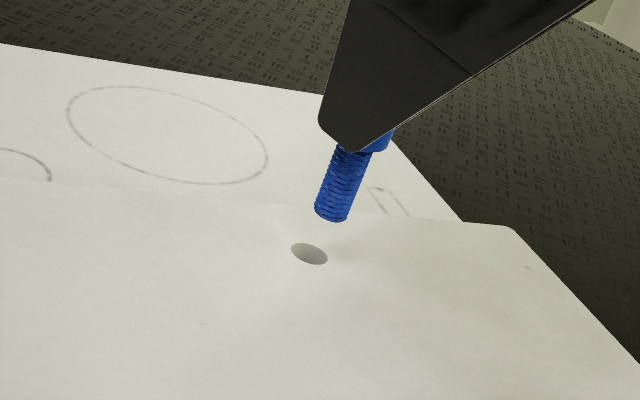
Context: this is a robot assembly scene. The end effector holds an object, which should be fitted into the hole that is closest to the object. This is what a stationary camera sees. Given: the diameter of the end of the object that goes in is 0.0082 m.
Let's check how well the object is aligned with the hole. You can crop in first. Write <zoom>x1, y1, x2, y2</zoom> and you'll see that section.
<zoom>200, 150, 380, 330</zoom>
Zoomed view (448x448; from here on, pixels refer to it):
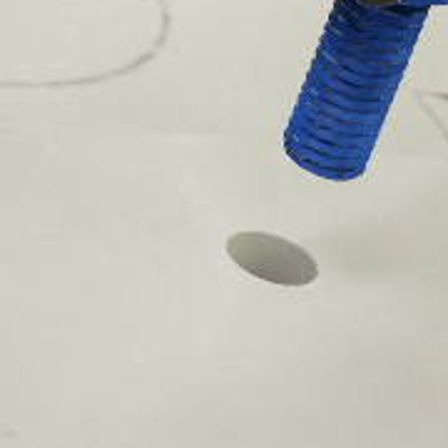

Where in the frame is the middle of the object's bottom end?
(323, 154)

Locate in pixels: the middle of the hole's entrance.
(272, 256)

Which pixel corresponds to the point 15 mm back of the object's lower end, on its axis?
(376, 18)

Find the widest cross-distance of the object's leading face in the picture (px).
89 px

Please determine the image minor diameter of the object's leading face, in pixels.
44 px

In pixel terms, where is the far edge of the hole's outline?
(280, 235)

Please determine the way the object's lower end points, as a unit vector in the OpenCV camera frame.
[-0.31, 0.81, 0.49]

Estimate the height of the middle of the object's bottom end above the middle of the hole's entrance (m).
0.013 m

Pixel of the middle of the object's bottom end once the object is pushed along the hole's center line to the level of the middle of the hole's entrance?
(281, 266)

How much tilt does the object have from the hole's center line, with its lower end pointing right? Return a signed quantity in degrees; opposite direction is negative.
-1

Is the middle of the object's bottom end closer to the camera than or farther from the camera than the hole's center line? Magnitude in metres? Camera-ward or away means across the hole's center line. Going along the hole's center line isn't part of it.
closer, 0.001 m

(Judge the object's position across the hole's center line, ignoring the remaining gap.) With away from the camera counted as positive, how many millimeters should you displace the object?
1 mm
